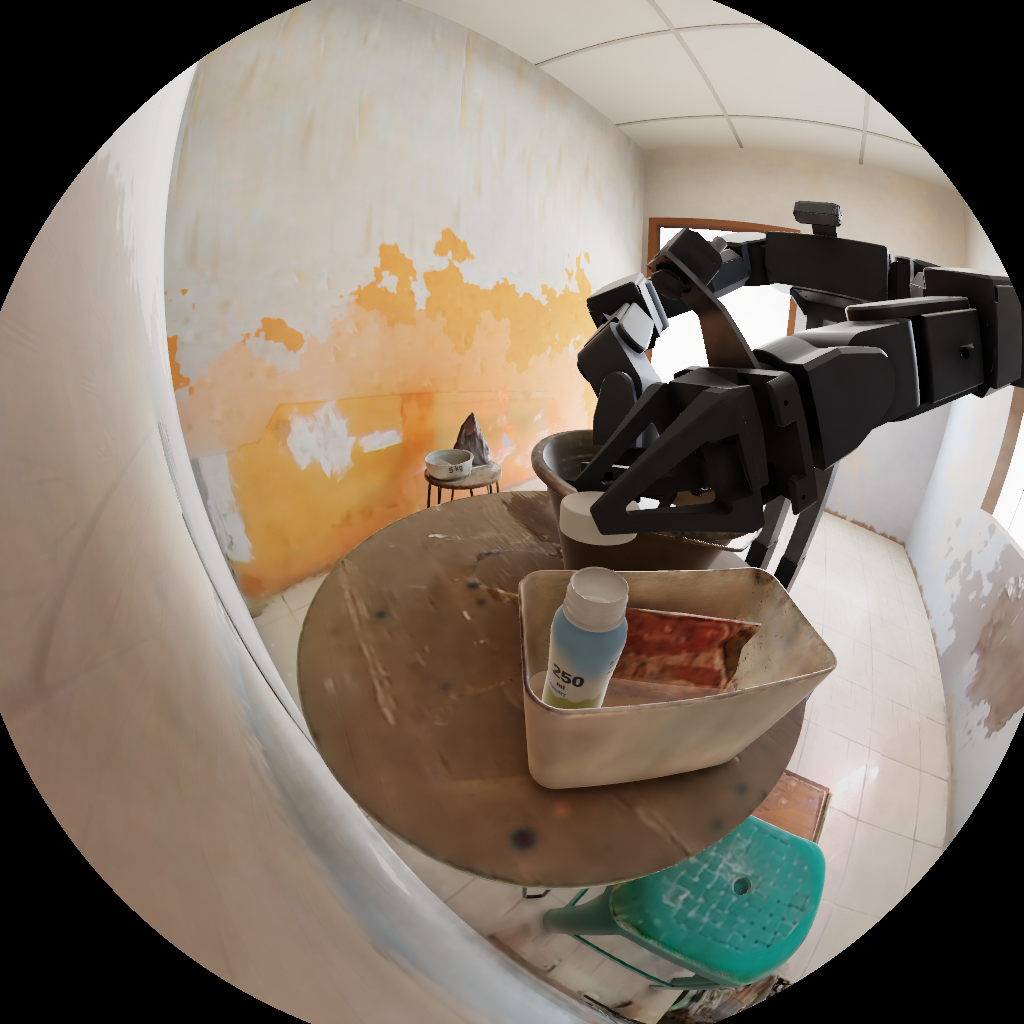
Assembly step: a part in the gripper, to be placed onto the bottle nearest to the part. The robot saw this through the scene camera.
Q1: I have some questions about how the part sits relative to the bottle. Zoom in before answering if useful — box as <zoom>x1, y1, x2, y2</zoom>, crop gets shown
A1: <zoom>500, 460, 670, 630</zoom>
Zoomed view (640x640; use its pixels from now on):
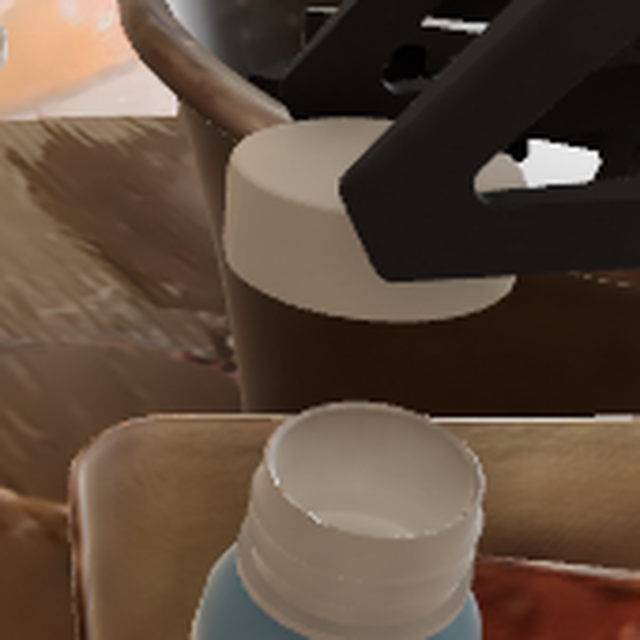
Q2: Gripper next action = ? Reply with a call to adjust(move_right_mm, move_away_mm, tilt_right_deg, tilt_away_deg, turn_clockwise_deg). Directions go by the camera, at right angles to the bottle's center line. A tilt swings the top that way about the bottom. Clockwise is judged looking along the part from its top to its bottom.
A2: adjust(6.3, 2.2, 4, -7, 0)
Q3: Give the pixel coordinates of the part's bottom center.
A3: [370, 257]
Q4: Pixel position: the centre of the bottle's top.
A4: [375, 466]
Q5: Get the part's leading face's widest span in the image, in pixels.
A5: 294
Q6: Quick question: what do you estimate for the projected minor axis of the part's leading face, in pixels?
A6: 116
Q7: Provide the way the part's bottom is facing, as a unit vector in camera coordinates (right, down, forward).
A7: [-0.01, 0.93, 0.36]
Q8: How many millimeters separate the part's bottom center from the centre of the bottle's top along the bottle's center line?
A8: 37 mm
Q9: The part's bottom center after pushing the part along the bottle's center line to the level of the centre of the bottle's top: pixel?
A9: [333, 467]
